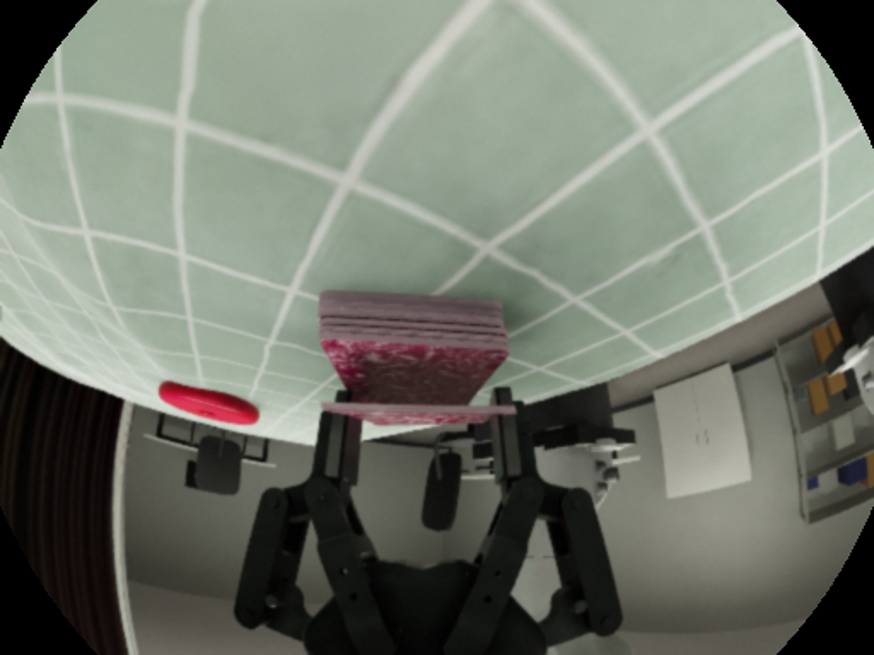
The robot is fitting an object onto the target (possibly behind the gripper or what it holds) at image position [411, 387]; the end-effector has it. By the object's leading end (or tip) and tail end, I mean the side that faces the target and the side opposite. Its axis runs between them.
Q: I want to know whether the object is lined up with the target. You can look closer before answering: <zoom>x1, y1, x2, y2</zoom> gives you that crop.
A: <zoom>200, 190, 640, 630</zoom>
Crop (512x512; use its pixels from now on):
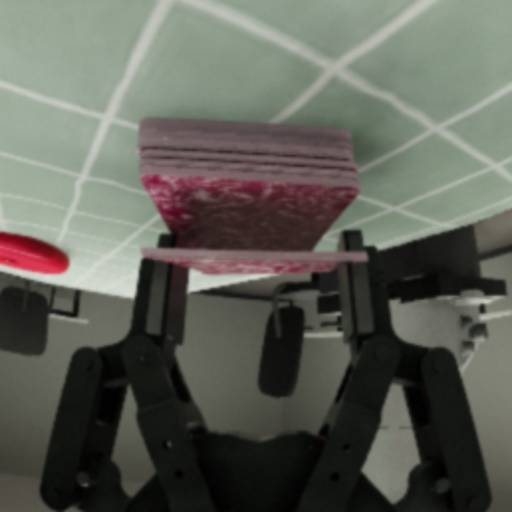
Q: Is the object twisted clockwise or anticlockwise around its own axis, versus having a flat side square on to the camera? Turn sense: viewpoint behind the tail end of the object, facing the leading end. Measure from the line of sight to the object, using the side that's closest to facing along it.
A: Anticlockwise
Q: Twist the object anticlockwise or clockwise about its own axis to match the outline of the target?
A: Clockwise
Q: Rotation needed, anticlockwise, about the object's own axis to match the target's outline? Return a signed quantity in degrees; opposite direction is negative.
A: -7
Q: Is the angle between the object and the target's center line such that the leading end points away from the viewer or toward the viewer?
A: Toward
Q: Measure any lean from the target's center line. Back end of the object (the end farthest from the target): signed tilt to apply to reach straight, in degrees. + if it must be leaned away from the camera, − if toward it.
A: -8°
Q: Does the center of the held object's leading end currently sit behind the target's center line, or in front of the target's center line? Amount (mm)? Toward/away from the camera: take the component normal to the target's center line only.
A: Unclear from this view: probably between 0 mm and 10 mm behind. A closer look or another angle would help.
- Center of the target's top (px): (246, 230)
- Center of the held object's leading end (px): (260, 259)
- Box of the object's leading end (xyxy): [140, 244, 355, 266]
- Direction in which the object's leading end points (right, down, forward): [-0.01, -0.94, 0.33]
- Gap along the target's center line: 10 mm
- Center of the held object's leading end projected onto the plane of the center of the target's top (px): (261, 233)
